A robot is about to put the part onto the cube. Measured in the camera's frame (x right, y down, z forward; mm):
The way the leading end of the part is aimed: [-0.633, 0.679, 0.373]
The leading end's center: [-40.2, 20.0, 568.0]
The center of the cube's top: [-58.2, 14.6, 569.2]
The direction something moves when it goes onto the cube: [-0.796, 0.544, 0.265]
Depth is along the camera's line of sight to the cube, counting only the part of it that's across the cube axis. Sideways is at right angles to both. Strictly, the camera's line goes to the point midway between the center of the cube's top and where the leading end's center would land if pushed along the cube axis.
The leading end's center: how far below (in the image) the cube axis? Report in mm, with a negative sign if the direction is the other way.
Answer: 14.7
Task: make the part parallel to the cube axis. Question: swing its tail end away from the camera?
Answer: Yes
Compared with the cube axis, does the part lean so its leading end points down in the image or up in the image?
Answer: Down
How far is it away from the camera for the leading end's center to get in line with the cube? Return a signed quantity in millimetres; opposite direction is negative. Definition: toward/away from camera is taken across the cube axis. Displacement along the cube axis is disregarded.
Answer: -1.6
